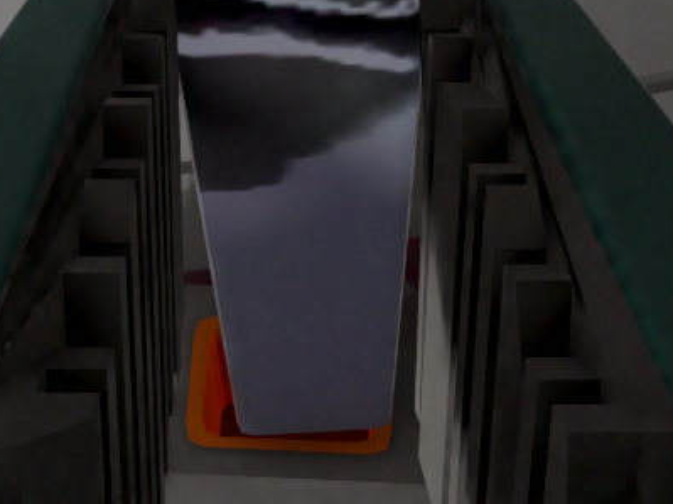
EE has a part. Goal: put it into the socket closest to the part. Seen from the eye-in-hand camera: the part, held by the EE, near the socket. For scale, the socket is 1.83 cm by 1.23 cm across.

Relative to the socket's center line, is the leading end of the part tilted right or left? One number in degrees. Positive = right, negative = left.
0.7
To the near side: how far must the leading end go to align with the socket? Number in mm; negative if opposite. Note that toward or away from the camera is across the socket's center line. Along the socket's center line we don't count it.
-2
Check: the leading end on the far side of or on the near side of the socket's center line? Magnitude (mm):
2 mm to the near side
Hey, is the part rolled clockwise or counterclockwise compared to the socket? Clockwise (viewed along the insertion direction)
Counterclockwise
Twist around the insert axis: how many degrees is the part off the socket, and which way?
5.5°, counterclockwise
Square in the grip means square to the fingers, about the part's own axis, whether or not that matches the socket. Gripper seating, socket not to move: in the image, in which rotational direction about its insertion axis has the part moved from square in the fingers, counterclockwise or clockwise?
Counterclockwise
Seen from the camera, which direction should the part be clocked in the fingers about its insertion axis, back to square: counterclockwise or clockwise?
clockwise
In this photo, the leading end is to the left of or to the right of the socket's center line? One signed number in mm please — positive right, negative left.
2
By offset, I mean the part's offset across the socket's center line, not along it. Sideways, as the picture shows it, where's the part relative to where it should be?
Too far right
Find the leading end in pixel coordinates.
[312, 388]
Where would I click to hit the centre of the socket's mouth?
[290, 382]
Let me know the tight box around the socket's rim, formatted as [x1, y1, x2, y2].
[200, 325, 375, 443]
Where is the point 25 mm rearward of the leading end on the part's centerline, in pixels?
[307, 284]
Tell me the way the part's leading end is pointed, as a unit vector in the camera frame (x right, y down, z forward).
[0.05, 0.60, 0.80]
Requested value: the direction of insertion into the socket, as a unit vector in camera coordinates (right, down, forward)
[0.04, 0.60, 0.80]
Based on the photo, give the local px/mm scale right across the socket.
9.3
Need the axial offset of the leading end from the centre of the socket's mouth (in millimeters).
3
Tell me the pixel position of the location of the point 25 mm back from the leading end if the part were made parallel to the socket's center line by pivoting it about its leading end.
[311, 284]
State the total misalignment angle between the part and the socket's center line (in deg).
0.7
